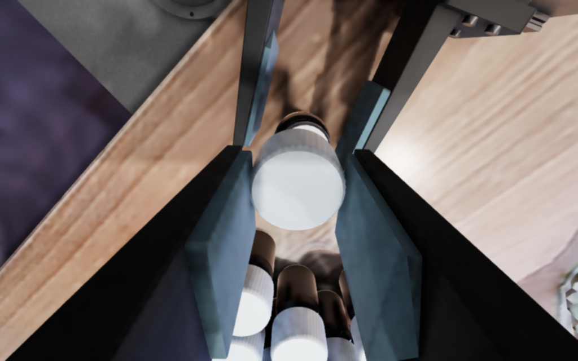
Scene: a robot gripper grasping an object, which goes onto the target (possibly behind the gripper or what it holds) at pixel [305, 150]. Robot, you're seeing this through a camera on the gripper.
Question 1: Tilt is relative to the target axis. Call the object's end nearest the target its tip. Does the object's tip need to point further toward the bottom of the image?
Yes

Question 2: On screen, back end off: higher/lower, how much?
Lower, 10°

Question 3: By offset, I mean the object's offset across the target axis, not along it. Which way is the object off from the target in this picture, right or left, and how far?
Left, 3 mm

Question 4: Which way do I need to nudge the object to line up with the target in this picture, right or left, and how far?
Right, 3 mm

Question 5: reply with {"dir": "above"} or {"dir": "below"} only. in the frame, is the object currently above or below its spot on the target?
{"dir": "below"}
